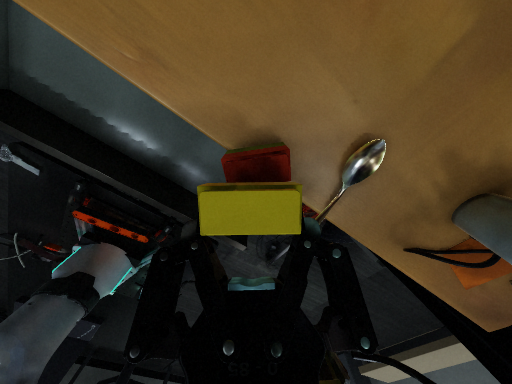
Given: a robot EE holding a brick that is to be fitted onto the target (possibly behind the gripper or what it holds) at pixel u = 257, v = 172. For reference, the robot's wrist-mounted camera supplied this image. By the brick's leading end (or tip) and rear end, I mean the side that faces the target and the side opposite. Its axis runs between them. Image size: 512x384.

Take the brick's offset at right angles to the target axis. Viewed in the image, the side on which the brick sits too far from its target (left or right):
Left

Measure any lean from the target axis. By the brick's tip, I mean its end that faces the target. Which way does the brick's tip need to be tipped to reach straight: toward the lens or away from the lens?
Toward the lens, by 19°.

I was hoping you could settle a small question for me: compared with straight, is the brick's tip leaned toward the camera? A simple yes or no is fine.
No

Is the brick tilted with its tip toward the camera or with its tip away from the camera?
It's tilted 19° with its tip away from the camera.

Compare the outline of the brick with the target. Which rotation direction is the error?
Clockwise

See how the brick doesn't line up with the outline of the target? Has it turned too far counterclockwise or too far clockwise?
clockwise

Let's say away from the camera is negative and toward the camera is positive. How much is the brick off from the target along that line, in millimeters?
-10.8 mm

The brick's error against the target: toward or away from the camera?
Away
